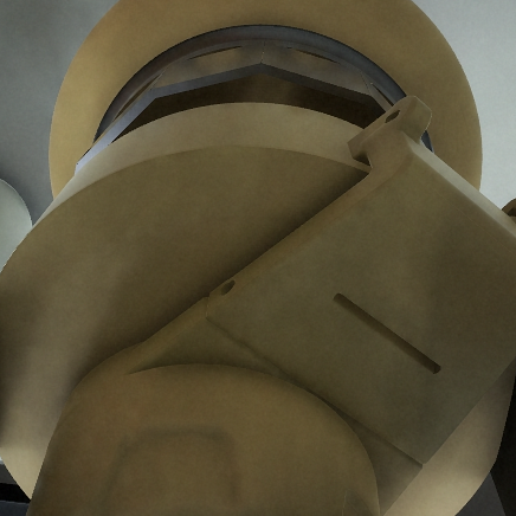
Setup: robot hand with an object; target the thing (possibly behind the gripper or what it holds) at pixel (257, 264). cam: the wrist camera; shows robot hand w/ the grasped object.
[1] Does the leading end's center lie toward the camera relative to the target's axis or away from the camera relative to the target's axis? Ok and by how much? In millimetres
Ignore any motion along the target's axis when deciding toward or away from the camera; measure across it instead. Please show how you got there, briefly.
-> Leading end at (249, 321), target at (257, 264)
Gap along the axis ≈ 5.5 mm
Pushed straight on, it lands at (251, 303)
Its miss has a component of 39.1 px away from the camera
Scale that way ≈ 5.49 px/mm
Offset = 39.1 / 5.49 = 7.1 mm
Answer: away, 7.1 mm
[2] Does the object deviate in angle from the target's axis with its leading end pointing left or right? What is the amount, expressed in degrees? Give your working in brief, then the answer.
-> Leading end at (249, 321)
30 mm back along its center line: (238, 460)
If it were straight, that would be at (237, 459)
The difference has a component of 1.0 px right
At about 8.67 px/mm, that's 1.0 / 8.67 = 0.1 mm
Its tail end leans asin(0.1 / 30) = 0° that way
Answer: 0°
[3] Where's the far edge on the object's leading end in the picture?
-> (235, 491)
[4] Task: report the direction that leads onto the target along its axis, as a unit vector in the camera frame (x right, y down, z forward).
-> [0.04, -0.39, 0.92]
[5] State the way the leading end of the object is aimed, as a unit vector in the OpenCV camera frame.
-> [0.04, -0.39, 0.92]
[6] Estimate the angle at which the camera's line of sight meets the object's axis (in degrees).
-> 32°
